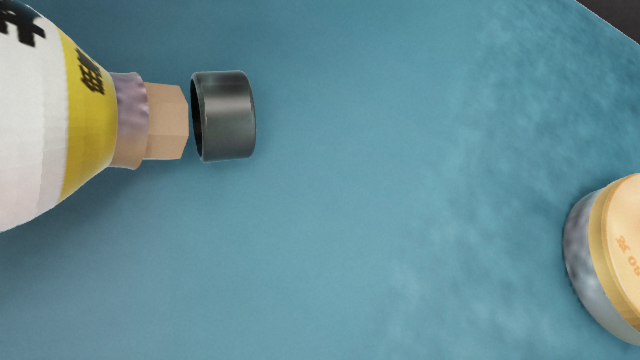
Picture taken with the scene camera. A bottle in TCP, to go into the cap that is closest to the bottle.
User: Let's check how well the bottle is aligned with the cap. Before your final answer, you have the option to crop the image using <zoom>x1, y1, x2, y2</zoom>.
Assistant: <zoom>10, 0, 290, 280</zoom>
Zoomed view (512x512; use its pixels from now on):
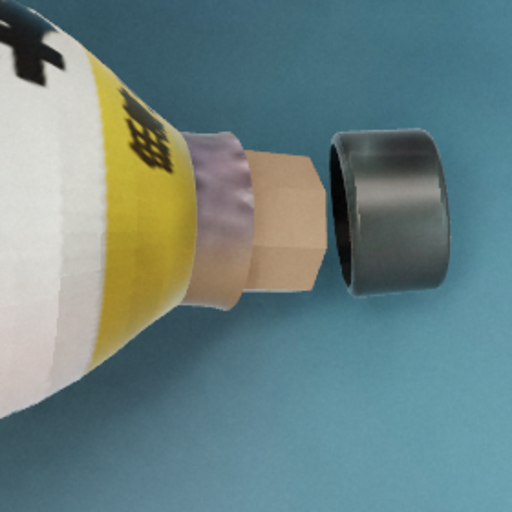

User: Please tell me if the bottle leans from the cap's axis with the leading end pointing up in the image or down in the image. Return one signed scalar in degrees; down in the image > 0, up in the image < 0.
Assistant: +7.2

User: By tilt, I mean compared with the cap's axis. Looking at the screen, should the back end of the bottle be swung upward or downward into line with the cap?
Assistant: downward

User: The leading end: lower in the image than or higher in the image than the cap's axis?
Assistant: Lower

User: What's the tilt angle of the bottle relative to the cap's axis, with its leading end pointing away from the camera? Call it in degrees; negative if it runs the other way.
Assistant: +18.2

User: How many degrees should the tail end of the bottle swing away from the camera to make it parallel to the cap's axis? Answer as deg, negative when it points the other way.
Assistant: +18.2

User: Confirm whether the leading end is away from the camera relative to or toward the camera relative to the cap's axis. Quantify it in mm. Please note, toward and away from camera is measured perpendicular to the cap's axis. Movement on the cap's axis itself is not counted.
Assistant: Can't tell exactly from this view: probably between 7.0 mm toward and 7.0 mm away. A closer look or another angle would help.

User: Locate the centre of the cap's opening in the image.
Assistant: (340, 216)

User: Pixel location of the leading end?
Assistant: (299, 226)

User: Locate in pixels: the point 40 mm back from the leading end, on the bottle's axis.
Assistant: (33, 211)

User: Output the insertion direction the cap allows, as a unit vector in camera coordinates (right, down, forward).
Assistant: [0.93, -0.12, 0.34]

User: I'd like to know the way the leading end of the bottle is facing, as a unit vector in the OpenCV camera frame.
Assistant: [0.78, -0.02, 0.63]

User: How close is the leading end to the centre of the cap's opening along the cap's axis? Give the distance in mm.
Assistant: 7.3 mm

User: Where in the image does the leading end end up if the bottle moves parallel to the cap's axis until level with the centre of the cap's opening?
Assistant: (342, 223)

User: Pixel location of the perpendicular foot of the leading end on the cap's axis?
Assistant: (298, 219)

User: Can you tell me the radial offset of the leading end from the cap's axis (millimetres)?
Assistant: 2.6 mm
